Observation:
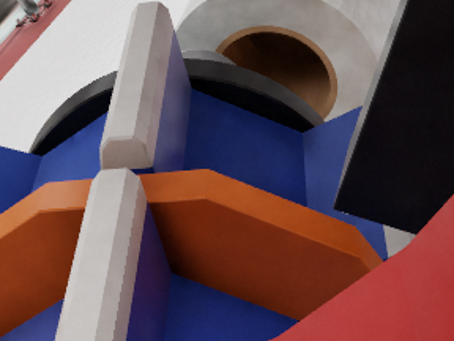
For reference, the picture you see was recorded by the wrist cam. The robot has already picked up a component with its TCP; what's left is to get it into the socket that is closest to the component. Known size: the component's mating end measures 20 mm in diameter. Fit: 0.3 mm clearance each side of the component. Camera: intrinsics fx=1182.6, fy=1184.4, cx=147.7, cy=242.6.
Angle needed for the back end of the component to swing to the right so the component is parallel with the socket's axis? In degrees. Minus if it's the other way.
-8
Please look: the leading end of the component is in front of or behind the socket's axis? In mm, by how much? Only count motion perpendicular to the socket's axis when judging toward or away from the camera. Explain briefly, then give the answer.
Leading end at (198, 93), socket at (272, 82)
Gap along the axis ≈ 3.9 mm
Pushed straight in, it lands at (203, 81)
Its miss has a component of 23.2 px away from the viewer
Scale that way ≈ 4.61 px/mm
Offset = 23.2 / 4.61 = 5.0 mm
Final answer: 5.0 mm behind
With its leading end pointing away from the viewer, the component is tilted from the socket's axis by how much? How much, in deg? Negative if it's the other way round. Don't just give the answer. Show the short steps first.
Leading end at (198, 93)
50 mm back along its center line: (182, 250)
If it were straight, that would be at (115, 285)
The difference has a component of 49.5 px toward the viewer
At about 4.82 px/mm, that's 49.5 / 4.82 = 10.3 mm
Its back end leans asin(10.3 / 50) = 12° that way, so its leading end points away from the viewer
Final answer: 12
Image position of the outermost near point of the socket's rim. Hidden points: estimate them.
(291, 36)
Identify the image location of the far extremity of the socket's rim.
(253, 125)
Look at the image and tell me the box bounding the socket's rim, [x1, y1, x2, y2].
[215, 31, 330, 130]
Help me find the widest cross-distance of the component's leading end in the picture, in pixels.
103
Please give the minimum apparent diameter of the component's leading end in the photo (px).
92
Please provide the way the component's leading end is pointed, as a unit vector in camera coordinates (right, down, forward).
[0.08, -0.55, 0.83]
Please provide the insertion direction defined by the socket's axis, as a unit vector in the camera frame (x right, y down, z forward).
[0.27, -0.65, 0.71]
